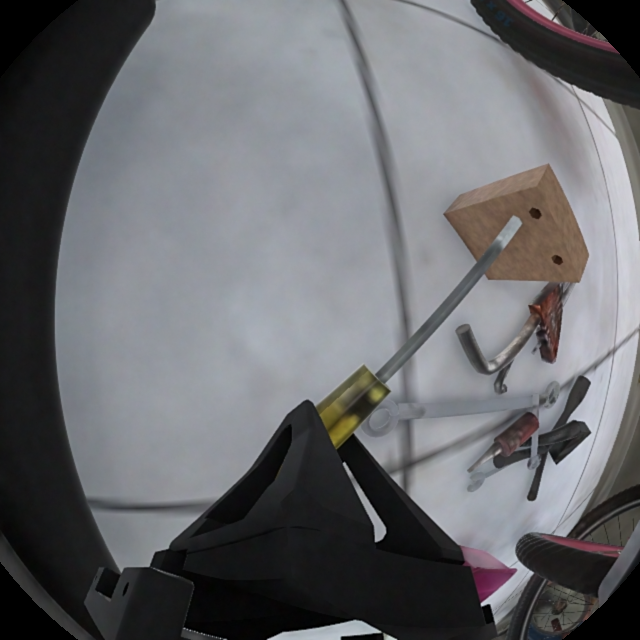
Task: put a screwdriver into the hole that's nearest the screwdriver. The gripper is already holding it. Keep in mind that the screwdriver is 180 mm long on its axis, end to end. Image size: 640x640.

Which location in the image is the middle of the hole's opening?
[535, 213]
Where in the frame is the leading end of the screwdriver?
[516, 220]
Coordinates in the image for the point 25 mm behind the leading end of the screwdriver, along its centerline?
[491, 255]
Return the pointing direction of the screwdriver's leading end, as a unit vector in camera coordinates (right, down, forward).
[0.69, -0.72, -0.07]
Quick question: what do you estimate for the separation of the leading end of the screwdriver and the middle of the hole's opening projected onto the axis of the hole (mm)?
19.9 mm
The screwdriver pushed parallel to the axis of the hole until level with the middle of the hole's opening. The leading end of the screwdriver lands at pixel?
[529, 198]
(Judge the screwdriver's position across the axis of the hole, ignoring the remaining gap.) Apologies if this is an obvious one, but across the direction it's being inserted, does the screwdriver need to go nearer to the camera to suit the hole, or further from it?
further
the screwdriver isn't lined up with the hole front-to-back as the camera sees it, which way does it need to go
back, away from the camera
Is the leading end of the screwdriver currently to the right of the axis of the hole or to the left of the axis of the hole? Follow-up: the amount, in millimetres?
Left, 6.4 mm
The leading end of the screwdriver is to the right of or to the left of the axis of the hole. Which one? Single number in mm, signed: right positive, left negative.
-6.4
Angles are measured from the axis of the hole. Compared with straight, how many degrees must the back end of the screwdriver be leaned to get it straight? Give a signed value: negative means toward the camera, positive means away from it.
-7°
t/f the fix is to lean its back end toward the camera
true
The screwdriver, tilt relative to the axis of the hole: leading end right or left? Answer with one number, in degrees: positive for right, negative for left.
3
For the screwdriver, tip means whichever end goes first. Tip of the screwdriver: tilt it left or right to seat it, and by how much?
Left by 3°
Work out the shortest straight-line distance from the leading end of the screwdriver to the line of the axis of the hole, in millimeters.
9.0 mm
